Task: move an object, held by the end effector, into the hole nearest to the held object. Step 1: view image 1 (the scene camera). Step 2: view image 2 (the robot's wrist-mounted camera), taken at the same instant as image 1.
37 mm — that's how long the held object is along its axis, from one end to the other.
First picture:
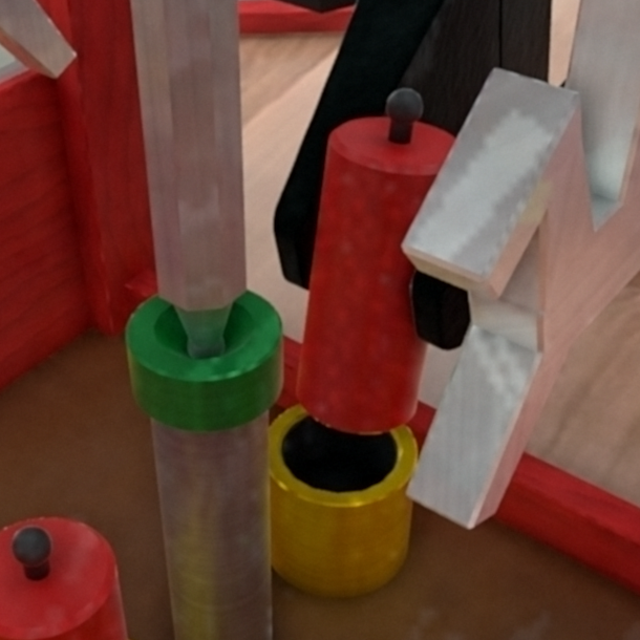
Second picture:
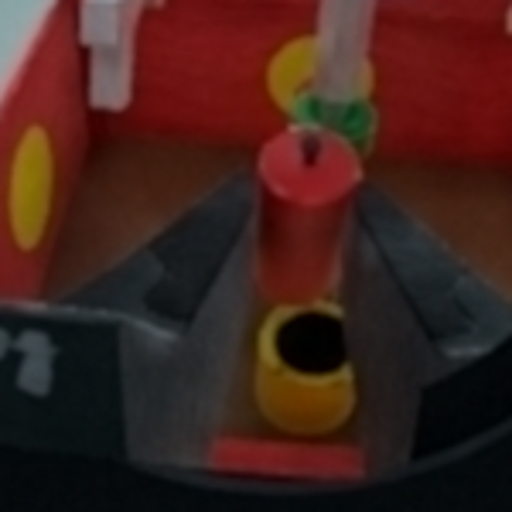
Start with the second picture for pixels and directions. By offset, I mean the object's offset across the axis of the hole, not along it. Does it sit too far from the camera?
Yes.

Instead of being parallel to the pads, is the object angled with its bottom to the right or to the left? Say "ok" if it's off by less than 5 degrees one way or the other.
ok

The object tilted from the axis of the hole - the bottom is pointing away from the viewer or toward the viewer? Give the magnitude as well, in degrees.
away, 10 degrees

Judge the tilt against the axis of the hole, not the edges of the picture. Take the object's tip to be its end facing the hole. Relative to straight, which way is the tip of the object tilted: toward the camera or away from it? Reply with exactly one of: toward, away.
away

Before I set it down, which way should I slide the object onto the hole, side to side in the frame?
Right

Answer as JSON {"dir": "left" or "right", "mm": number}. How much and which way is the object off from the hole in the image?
{"dir": "left", "mm": 5.1}
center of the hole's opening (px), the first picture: x=339, y=447
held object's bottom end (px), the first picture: x=355, y=401
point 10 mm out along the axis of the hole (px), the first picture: x=342, y=389
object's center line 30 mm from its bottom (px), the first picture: x=396, y=159
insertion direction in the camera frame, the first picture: [0.01, 0.75, 0.66]
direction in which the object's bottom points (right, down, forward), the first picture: [-0.09, 0.83, 0.55]
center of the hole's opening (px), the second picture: x=313, y=341
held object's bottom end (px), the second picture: x=294, y=274
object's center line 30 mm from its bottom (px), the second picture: x=308, y=169
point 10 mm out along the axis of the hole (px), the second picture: x=318, y=309
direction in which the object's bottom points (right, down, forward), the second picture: [-0.04, 0.61, 0.79]
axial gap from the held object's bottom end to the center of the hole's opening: 13.8 mm
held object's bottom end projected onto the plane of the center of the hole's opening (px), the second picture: x=288, y=321
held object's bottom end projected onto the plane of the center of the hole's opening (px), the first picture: x=350, y=483

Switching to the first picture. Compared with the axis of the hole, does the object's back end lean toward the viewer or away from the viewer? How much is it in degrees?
away, 9 degrees

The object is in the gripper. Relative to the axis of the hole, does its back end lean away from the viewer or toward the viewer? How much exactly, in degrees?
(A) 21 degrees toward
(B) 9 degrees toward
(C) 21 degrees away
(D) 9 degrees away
D
